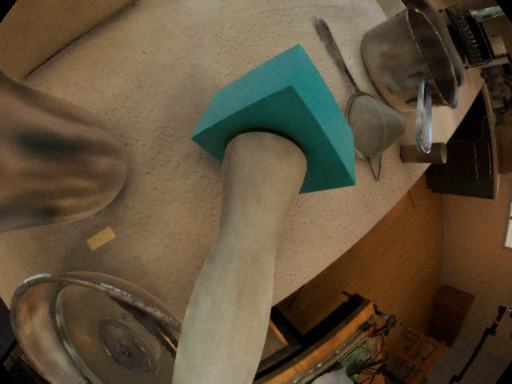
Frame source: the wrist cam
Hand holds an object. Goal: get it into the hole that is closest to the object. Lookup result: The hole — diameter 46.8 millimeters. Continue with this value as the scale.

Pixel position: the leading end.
[266, 156]
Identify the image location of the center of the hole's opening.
[266, 155]
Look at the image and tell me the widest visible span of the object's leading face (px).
78 px
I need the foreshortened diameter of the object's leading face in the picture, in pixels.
45 px
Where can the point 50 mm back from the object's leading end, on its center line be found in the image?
[244, 245]
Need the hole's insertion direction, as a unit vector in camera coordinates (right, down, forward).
[0.22, -0.87, 0.44]
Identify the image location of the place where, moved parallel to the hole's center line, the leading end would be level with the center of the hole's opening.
[268, 151]
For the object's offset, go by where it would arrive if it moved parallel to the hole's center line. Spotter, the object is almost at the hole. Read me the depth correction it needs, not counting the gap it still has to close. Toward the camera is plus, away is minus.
-4.8 mm
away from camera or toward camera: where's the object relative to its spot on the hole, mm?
toward camera, 4.8 mm
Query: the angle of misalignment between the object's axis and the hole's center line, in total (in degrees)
1°
